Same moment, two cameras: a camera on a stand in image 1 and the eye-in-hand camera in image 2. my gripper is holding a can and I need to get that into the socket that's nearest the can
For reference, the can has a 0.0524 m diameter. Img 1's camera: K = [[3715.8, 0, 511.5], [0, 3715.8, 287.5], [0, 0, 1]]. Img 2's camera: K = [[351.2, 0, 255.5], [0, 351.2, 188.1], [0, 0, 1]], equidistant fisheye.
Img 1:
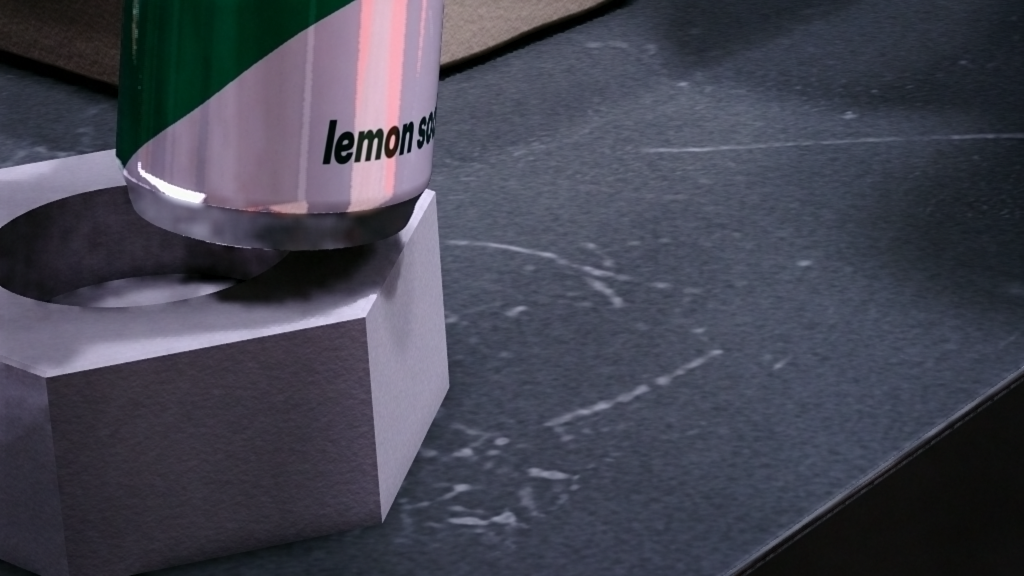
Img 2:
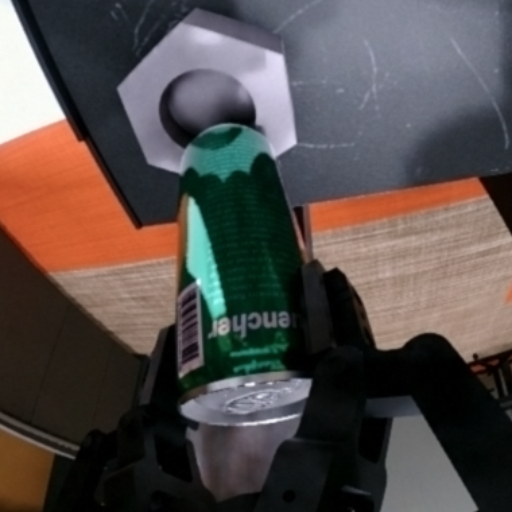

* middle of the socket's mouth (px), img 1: (140, 242)
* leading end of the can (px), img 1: (271, 211)
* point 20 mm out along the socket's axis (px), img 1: (128, 132)
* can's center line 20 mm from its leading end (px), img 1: (278, 95)
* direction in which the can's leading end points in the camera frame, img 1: [-0.08, 0.95, 0.29]
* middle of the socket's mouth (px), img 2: (206, 114)
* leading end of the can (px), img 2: (228, 159)
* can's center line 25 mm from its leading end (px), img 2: (231, 187)
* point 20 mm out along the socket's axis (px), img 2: (200, 133)
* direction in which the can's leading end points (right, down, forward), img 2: [-0.13, -0.64, 0.76]
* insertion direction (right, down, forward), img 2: [0.05, -0.64, 0.76]
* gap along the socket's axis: 8.8 mm
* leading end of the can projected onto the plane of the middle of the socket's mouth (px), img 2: (230, 150)
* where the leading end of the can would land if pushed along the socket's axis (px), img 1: (275, 260)
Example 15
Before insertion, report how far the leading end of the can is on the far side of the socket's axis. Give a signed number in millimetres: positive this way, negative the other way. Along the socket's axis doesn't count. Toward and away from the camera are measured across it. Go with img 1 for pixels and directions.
-13.6
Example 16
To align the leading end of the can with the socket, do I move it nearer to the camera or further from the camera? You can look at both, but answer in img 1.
further
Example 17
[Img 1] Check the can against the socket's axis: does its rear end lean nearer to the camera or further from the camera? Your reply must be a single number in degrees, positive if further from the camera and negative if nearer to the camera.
6
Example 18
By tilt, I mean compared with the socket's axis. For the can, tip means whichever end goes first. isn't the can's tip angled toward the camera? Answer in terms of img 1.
yes
